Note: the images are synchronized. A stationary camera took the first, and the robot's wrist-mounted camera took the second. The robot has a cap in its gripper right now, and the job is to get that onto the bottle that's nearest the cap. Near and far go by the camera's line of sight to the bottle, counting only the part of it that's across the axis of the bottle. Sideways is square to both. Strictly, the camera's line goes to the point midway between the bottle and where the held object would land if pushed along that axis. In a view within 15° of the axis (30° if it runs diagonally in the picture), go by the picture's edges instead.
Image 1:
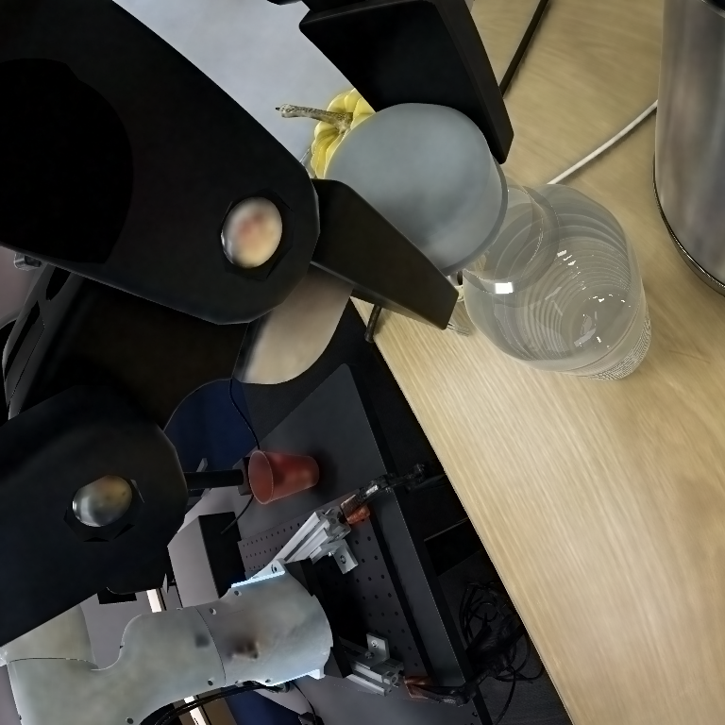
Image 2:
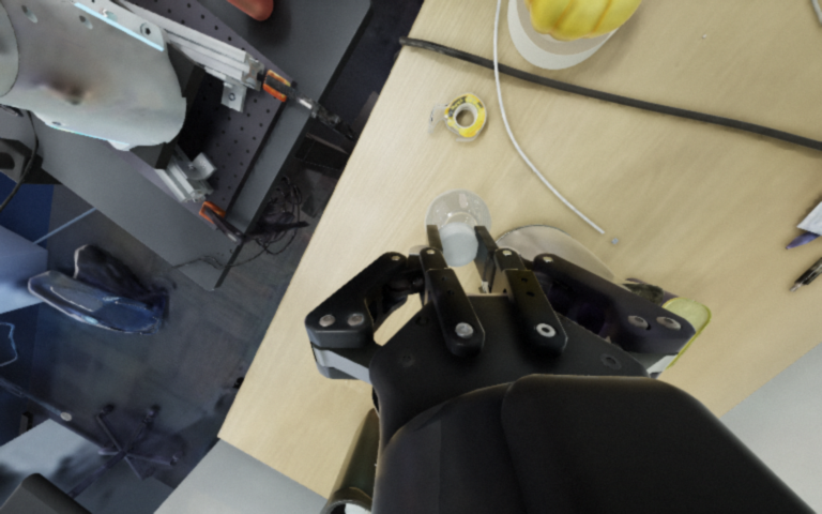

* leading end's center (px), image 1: (424, 201)
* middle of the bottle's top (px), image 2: (460, 228)
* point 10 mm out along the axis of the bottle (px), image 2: (461, 230)
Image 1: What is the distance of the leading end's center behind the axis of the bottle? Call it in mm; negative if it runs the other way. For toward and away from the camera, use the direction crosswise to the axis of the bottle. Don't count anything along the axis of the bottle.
-6
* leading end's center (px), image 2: (455, 241)
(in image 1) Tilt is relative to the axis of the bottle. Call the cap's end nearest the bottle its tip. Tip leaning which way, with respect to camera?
Away from the camera.
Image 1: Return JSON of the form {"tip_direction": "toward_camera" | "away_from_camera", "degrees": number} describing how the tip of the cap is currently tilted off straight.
{"tip_direction": "away_from_camera", "degrees": 14.1}
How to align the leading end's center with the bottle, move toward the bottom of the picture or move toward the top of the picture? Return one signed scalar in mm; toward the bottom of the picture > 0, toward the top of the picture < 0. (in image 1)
-4
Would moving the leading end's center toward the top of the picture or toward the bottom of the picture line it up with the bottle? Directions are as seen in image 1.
up
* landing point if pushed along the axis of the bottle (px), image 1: (505, 256)
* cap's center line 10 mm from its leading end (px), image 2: (457, 248)
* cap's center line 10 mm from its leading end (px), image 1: (402, 172)
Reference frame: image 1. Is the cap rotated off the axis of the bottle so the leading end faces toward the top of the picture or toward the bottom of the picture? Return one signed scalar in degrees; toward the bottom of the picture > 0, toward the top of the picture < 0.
+12.7
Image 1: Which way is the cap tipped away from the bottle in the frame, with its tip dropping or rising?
dropping
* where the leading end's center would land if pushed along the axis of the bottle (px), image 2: (452, 233)
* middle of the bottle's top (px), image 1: (496, 231)
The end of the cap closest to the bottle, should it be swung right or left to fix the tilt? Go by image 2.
It should be swung right.
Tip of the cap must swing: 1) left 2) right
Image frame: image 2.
2
